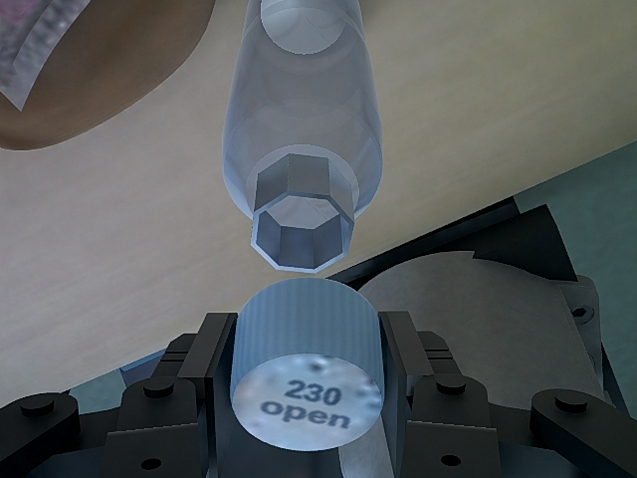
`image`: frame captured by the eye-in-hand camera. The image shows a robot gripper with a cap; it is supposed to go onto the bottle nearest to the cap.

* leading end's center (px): (308,330)
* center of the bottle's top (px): (302,234)
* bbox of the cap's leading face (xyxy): [236, 275, 380, 378]
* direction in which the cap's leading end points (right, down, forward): [0.00, -0.60, 0.80]
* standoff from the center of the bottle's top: 30.4 mm
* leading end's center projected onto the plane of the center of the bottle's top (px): (308,249)
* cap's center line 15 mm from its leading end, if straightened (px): (308,379)
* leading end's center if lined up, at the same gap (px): (301,314)
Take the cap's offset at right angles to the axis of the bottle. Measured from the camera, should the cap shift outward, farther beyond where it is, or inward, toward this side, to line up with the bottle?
Inward
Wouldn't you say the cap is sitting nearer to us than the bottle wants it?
No
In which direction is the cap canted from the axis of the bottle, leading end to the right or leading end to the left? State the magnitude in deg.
1° right
